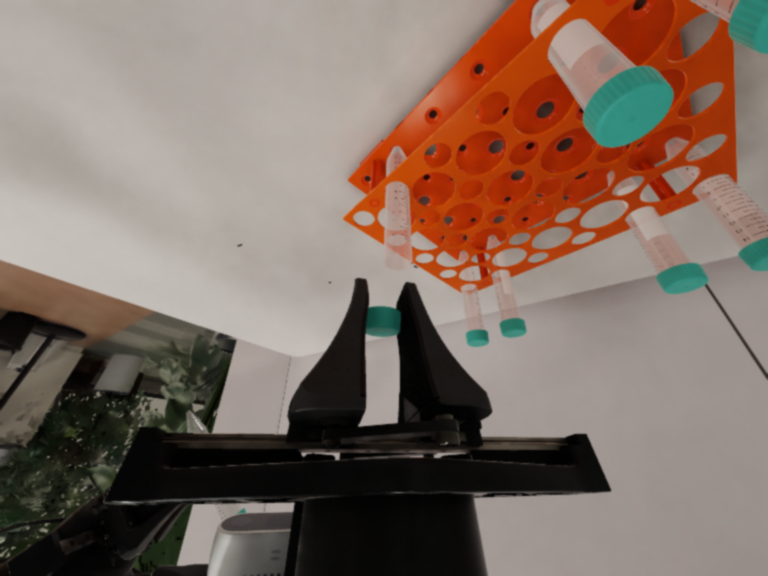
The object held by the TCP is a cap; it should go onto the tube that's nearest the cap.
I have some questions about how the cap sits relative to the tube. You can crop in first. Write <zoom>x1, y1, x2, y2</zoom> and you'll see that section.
<zoom>300, 220, 440, 360</zoom>
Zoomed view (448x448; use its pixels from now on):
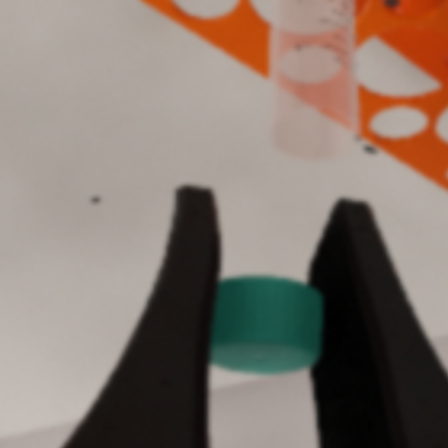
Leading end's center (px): (261, 298)
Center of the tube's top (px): (313, 135)
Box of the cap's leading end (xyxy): [199, 274, 323, 319]
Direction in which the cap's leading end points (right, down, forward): [0.03, -0.90, 0.44]
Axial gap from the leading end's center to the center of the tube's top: 29.6 mm
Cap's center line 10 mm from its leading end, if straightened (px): (259, 353)
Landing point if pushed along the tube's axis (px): (267, 157)
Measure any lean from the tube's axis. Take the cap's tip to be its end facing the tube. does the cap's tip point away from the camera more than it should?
no
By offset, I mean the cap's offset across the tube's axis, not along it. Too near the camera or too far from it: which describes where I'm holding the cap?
Too far from it.
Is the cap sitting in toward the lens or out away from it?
out
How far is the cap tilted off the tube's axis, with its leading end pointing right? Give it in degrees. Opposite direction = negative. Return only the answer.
0.3
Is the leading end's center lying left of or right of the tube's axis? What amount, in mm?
Left, 8.5 mm
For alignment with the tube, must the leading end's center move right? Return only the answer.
Yes
